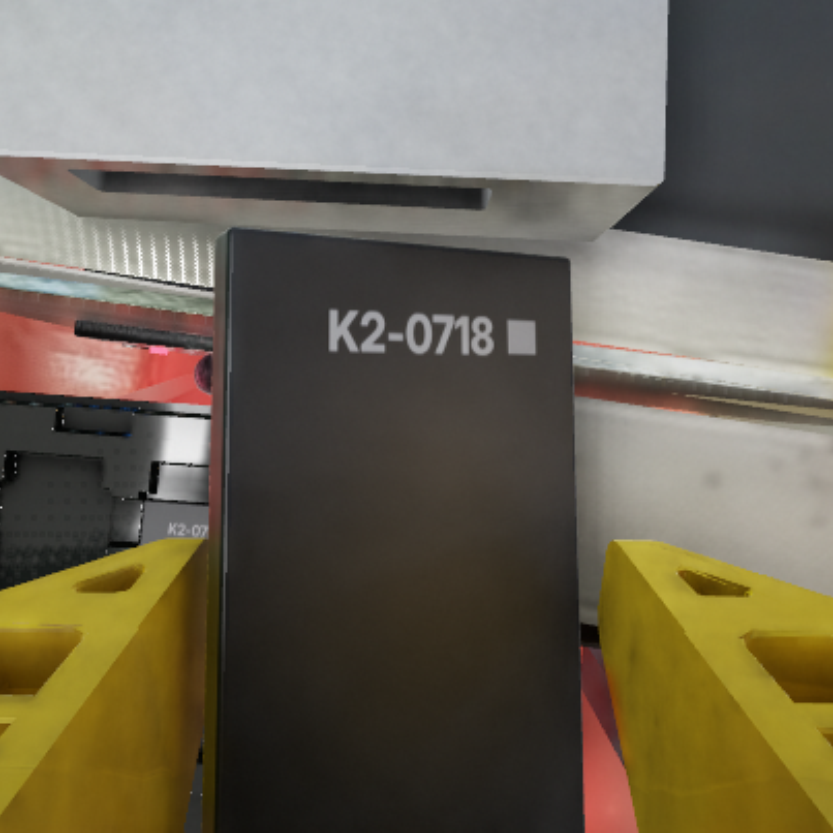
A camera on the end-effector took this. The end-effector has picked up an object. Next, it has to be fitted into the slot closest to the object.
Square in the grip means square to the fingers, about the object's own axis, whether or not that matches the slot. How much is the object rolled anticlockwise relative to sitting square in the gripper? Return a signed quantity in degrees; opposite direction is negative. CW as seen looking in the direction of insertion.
-28

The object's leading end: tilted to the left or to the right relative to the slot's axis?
left

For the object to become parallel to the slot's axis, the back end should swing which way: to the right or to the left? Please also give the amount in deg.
left, 3 deg

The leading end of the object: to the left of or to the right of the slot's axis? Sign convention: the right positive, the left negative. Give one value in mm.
+15

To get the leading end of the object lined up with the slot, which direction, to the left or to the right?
left

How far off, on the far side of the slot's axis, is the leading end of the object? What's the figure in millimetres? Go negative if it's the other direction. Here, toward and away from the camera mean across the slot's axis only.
-1

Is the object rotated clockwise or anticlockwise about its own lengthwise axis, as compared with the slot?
clockwise

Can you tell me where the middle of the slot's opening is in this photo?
[283, 190]

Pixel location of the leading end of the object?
[406, 246]

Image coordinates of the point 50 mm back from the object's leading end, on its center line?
[407, 689]

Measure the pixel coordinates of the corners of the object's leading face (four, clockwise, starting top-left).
[213, 235], [228, 224], [573, 256], [543, 263]

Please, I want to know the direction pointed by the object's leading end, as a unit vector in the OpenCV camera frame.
[0.00, -0.99, 0.11]

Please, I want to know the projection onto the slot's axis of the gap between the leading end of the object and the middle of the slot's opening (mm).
6 mm

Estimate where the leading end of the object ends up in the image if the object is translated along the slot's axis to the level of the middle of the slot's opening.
[409, 197]

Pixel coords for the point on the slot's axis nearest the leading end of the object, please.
[279, 239]

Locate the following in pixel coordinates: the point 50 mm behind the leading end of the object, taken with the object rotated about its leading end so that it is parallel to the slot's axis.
[380, 689]

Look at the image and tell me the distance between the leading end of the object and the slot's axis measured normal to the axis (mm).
15 mm
